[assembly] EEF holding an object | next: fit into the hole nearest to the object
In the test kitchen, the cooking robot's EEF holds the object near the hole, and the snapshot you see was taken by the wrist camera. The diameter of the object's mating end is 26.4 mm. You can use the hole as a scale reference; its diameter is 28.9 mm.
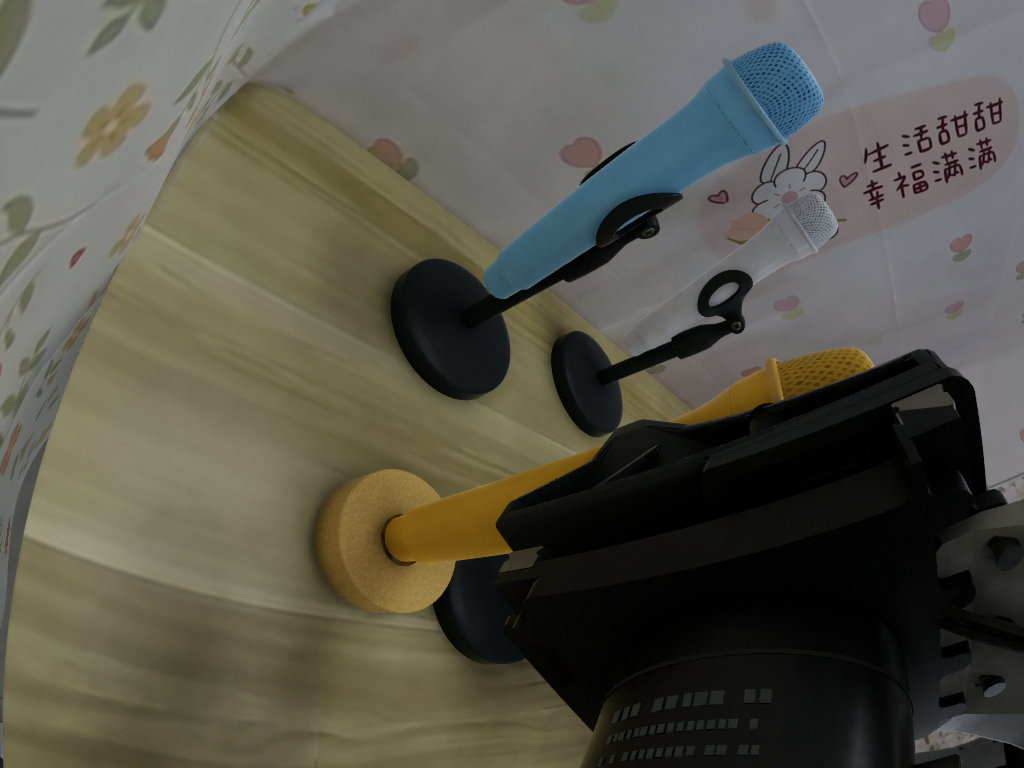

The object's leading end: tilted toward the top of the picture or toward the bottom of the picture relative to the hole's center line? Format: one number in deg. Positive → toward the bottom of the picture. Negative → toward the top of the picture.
+1

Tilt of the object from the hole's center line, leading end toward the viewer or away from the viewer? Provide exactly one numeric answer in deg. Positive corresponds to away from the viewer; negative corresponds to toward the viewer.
0

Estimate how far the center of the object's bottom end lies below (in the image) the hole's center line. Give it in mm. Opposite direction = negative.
-0.5

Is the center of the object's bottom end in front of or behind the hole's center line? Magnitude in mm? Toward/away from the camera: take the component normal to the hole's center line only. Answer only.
1.6 mm in front

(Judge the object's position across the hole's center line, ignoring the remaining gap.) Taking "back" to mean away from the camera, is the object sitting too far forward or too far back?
too far forward

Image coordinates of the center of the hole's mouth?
(403, 540)

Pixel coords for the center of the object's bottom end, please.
(402, 539)

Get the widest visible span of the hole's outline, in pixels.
53

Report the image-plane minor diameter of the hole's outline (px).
42

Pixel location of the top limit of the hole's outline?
(398, 514)

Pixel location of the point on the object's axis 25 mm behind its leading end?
(432, 533)

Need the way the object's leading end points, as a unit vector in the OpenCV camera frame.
[-0.75, 0.34, 0.57]

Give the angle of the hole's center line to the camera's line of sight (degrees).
38

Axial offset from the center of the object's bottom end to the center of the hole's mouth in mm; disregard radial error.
1.9 mm

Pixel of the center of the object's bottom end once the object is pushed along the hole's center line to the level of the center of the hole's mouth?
(400, 539)

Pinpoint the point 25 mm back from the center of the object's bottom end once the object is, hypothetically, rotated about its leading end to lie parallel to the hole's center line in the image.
(432, 533)

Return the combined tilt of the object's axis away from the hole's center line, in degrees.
1
